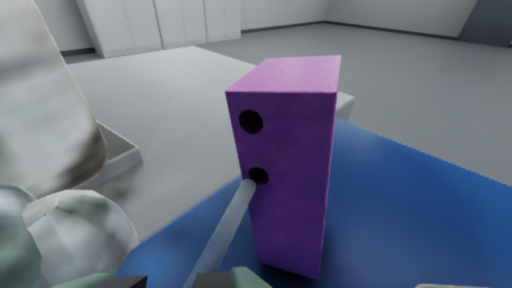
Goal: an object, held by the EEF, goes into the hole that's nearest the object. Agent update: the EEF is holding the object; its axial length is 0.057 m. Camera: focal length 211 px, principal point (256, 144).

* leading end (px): (249, 183)
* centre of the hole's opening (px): (258, 176)
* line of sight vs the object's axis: 51°
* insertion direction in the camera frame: [0.34, -0.55, 0.77]
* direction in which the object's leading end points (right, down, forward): [0.33, -0.57, 0.76]
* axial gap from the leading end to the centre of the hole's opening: 0.12 cm
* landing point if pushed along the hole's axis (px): (251, 181)

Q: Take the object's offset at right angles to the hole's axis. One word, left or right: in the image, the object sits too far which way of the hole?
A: left

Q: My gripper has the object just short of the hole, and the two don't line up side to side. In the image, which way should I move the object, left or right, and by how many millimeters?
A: Right, 1.7 mm

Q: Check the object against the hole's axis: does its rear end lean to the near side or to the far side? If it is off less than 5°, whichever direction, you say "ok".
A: ok

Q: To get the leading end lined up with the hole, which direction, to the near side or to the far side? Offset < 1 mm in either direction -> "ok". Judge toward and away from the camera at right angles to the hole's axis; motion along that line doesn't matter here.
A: near side

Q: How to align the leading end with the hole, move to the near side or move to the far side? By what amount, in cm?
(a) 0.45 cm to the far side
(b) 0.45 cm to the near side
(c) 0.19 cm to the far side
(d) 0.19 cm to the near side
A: b
